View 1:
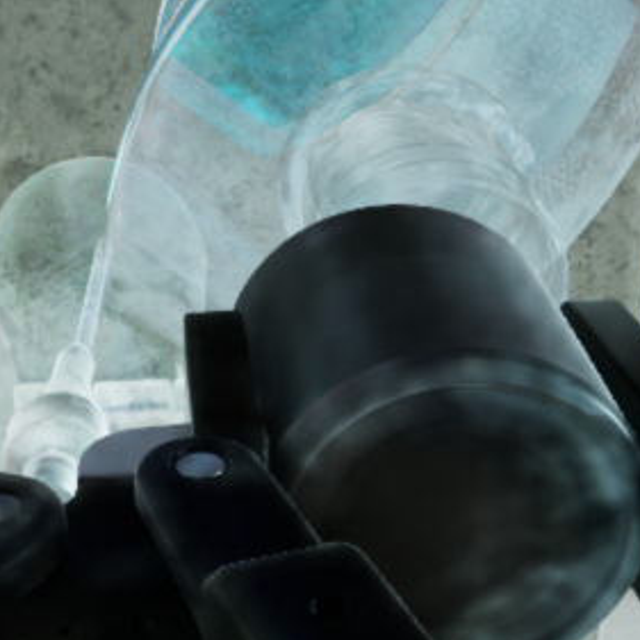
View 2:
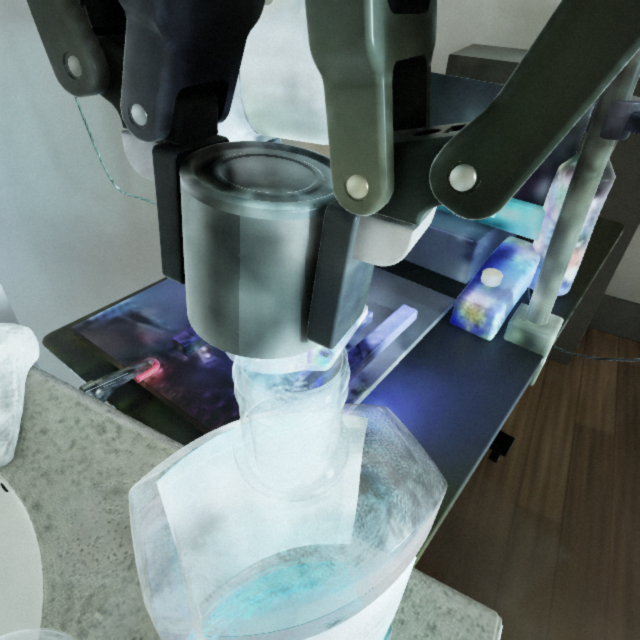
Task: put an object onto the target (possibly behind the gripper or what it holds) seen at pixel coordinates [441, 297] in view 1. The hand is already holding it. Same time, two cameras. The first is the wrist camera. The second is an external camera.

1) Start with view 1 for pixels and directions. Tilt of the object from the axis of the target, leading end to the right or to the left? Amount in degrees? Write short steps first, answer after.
Leading end at (388, 352)
30 mm back along its center line: (435, 472)
If it were straight, that would be at (418, 479)
The difference has a component of 18.7 px to the right
At about 9.24 px/mm, that's 18.7 / 9.24 = 2.0 mm
Its back end leans asin(2.0 / 30) = 4° that way, so its leading end points to the left
So: Left, 4°
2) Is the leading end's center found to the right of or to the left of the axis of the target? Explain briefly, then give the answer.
Leading end at (388, 352), target at (441, 297)
Gap along the axis ≈ 14.1 mm
Pushed straight on, it lands at (378, 304)
Its miss has a component of 63.6 px to the left
Scale that way ≈ 7.31 px/mm
Offset = 63.6 / 7.31 = 8.7 mm
So: Left
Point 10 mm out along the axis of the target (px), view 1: (452, 329)
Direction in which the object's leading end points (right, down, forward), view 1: [-0.01, -0.38, 0.92]
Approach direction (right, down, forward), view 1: [0.05, -0.41, 0.91]
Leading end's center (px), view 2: (263, 310)
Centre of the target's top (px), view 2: (291, 353)
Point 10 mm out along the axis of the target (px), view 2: (291, 328)
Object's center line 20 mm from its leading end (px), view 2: (266, 250)
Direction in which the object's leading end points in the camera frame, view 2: [-0.11, 0.78, 0.62]
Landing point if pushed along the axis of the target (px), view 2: (265, 346)
